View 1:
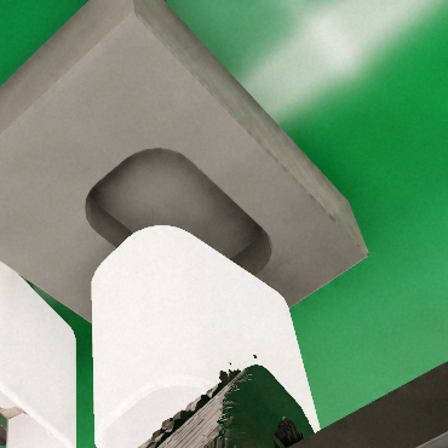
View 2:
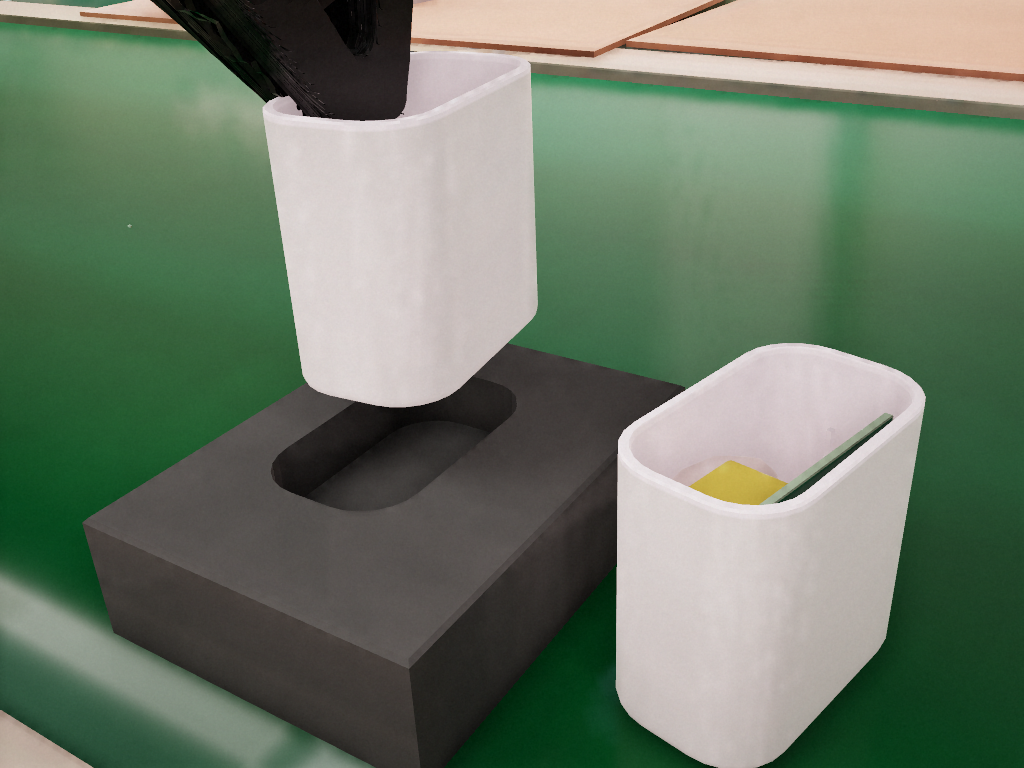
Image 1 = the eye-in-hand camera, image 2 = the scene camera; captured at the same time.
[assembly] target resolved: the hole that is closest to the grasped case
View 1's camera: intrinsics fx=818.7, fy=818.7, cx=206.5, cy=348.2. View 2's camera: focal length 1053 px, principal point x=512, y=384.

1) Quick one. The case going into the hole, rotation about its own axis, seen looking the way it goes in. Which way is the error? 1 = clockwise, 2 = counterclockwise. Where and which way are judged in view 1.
2
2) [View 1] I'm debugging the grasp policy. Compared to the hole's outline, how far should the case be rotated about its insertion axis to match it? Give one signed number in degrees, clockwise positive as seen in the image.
7°
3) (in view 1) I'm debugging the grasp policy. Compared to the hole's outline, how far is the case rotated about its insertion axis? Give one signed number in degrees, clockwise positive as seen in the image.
-7°
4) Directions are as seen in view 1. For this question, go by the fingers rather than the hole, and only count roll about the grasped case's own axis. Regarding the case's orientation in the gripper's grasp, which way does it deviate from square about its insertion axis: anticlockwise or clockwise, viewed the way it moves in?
Anticlockwise
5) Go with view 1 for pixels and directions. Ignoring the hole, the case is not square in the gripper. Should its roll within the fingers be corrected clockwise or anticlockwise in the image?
Clockwise
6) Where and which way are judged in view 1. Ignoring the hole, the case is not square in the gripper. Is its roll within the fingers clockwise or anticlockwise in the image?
Anticlockwise
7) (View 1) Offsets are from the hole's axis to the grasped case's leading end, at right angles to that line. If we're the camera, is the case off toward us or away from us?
away from us
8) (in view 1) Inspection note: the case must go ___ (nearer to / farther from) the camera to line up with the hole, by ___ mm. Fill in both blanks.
Nearer to, 6.2 mm
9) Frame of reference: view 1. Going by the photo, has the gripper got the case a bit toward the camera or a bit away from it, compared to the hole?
A bit away from the camera, 6.2 mm.
